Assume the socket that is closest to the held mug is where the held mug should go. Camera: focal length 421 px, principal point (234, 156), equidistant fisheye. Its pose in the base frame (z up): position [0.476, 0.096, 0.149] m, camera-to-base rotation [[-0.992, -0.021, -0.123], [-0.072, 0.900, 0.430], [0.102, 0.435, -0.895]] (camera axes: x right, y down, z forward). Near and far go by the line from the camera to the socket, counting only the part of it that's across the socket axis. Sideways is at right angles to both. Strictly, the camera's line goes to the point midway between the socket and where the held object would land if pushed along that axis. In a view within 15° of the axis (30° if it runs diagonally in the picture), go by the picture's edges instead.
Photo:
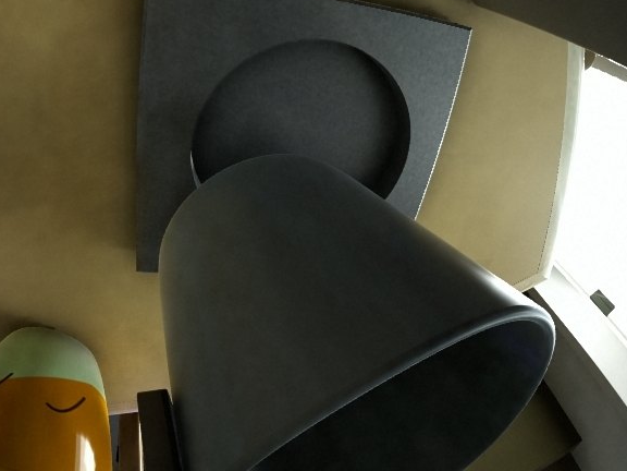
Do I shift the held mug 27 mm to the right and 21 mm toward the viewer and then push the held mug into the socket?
No. Tilt the held mug's rear end 10.3° to the left, pivoting on its leading end. Then make that move, and push it straight in.

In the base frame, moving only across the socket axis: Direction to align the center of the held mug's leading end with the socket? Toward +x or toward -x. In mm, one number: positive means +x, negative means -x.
-15

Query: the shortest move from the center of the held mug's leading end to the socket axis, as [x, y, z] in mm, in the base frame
[-14.9, -30.7, 0.0]

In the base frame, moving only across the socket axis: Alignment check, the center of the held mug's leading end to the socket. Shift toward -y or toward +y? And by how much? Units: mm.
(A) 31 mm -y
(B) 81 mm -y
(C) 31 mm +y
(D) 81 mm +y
A

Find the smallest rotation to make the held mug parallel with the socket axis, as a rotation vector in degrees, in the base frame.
[-5, 9, 0]
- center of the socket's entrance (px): (307, 153)
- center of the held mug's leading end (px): (268, 255)
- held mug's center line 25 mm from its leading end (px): (294, 298)
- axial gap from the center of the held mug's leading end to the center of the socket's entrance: 20 mm
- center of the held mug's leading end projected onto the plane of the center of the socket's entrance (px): (259, 223)
